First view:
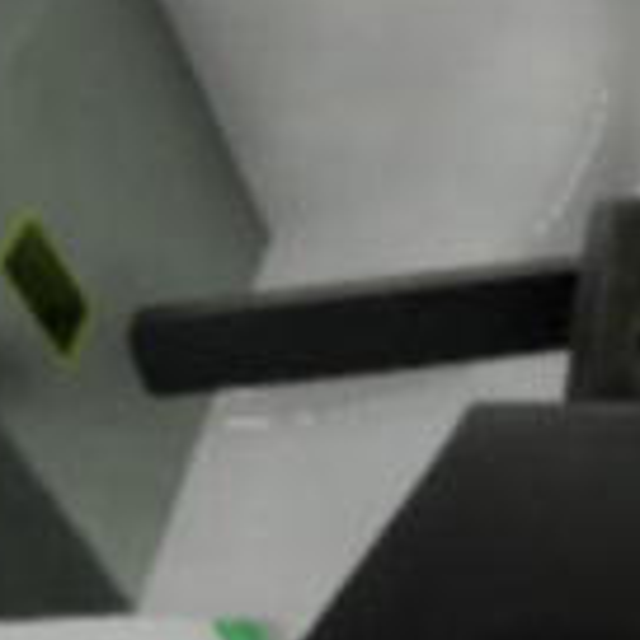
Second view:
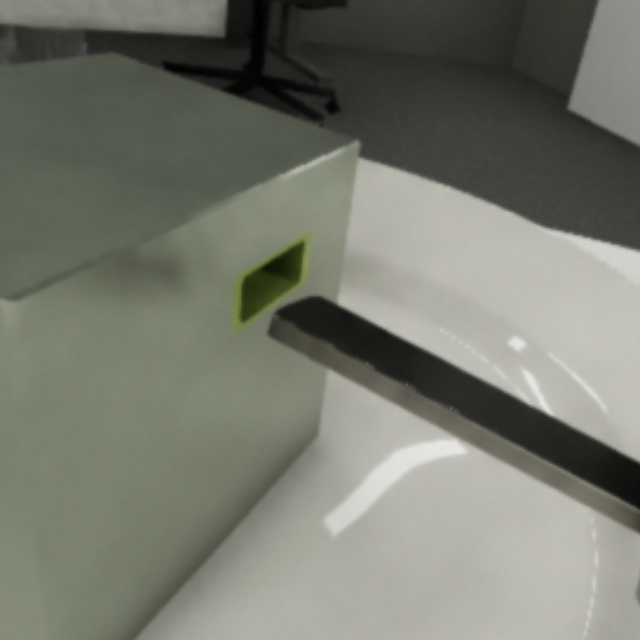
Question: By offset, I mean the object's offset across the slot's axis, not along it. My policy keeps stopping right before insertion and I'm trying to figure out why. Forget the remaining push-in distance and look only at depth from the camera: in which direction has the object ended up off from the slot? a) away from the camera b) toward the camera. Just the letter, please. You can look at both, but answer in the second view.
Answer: b
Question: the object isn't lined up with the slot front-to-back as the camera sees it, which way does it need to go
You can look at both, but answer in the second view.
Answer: back, away from the camera
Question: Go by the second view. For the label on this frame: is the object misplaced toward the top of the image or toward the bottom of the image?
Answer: Bottom
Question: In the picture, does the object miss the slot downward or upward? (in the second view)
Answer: It misses downward in the picture.
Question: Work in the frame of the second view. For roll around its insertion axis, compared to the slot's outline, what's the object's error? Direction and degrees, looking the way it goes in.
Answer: Clockwise 10°
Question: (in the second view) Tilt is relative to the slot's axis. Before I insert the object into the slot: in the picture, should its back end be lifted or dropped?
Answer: Lifted
